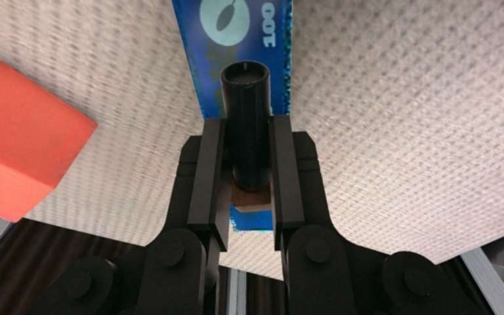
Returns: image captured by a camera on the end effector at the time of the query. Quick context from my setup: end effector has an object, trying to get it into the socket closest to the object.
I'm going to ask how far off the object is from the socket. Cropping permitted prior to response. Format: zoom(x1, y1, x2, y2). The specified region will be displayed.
zoom(150, 30, 400, 280)
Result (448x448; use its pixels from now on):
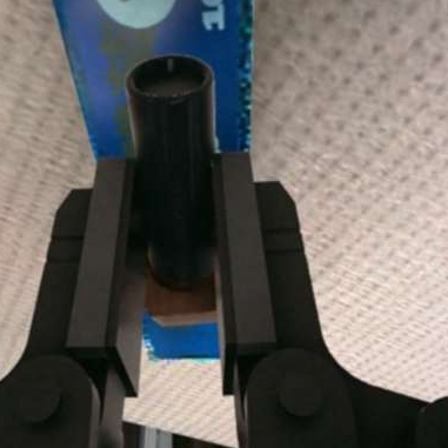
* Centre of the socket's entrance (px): [183, 250]
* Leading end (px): [184, 254]
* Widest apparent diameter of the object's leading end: 71 px
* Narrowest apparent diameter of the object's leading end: 55 px
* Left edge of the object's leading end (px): [149, 255]
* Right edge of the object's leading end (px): [220, 253]
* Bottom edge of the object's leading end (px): [183, 283]
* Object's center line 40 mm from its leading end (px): [171, 98]
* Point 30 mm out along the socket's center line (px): [177, 212]
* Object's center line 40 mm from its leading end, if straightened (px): [174, 193]
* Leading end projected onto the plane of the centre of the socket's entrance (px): [185, 259]
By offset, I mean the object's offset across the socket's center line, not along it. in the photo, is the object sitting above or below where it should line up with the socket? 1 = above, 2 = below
2
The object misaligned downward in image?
Yes
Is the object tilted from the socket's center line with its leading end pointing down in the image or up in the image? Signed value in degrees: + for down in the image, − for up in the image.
+26.6
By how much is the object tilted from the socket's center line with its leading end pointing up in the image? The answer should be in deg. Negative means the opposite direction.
-26.6
